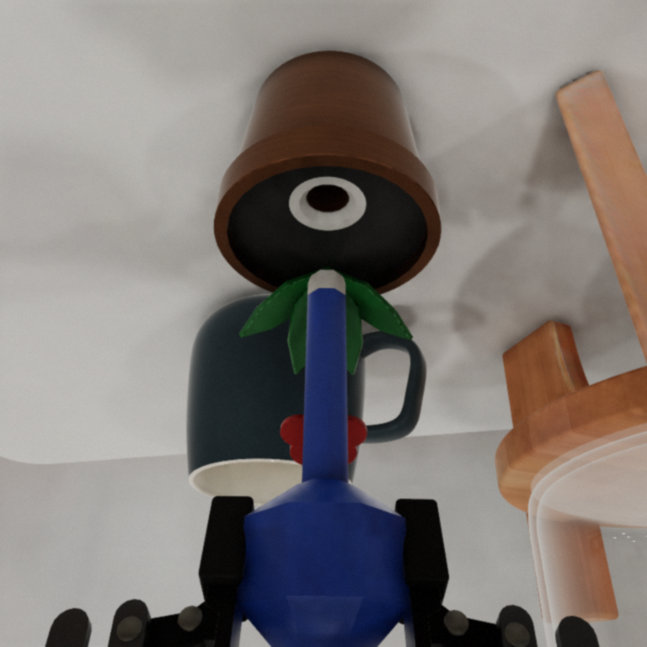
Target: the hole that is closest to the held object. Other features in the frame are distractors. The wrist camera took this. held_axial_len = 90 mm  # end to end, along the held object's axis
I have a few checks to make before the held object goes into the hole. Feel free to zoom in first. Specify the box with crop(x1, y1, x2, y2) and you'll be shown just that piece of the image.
crop(210, 130, 480, 400)
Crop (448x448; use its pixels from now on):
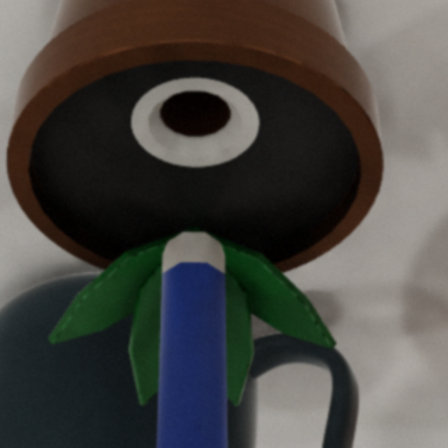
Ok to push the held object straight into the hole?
No. Tilt the held object's back end 3 degrees away from the camera, pivoting on its leading end. Move the held object 5.0 mm toward the camera. Then slide it straight in.
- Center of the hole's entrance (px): (195, 124)
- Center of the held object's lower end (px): (193, 247)
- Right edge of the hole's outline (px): (239, 125)
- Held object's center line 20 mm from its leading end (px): (192, 349)
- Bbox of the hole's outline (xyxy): [151, 93, 238, 153]
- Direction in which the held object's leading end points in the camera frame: [0.01, -0.82, 0.57]
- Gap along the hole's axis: 22.4 mm
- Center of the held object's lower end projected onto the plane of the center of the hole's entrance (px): (195, 144)
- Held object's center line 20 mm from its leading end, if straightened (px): (191, 353)
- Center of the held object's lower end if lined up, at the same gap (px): (192, 229)
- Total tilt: 3 degrees
